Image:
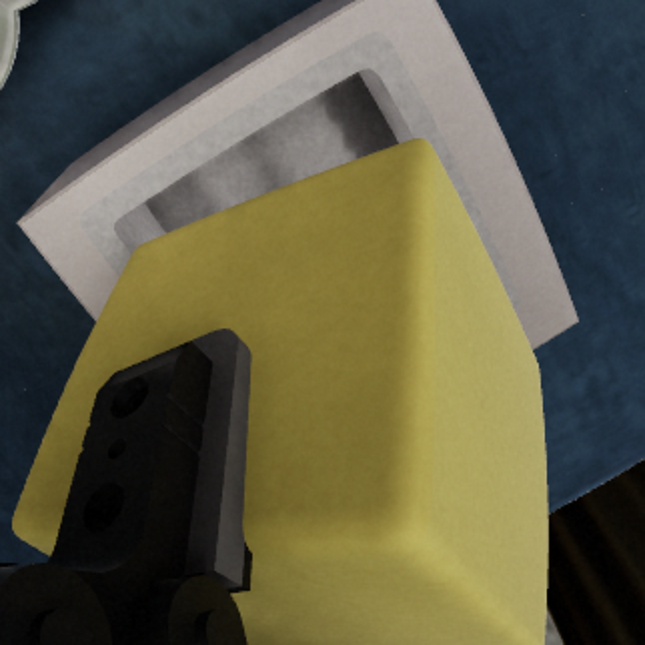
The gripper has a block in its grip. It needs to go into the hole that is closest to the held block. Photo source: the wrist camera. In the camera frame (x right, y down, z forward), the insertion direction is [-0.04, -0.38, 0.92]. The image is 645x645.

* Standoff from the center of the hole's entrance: 21.7 mm
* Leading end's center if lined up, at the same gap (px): x=328, y=307
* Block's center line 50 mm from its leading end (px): x=306, y=516
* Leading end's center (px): x=344, y=306

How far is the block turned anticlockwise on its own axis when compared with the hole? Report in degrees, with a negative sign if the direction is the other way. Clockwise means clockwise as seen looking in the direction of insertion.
-0.1

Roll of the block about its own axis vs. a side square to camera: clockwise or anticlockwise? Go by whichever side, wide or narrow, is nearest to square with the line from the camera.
Anticlockwise
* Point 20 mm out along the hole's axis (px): x=327, y=303
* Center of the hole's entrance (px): x=316, y=266

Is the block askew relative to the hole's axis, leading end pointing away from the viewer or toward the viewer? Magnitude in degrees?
Toward, 15.9°

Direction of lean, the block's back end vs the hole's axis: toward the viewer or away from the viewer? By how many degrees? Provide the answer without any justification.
Away, 15.9°
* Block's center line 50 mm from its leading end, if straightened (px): x=395, y=457
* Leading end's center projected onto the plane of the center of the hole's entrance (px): x=330, y=266

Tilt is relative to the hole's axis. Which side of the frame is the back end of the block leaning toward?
Left
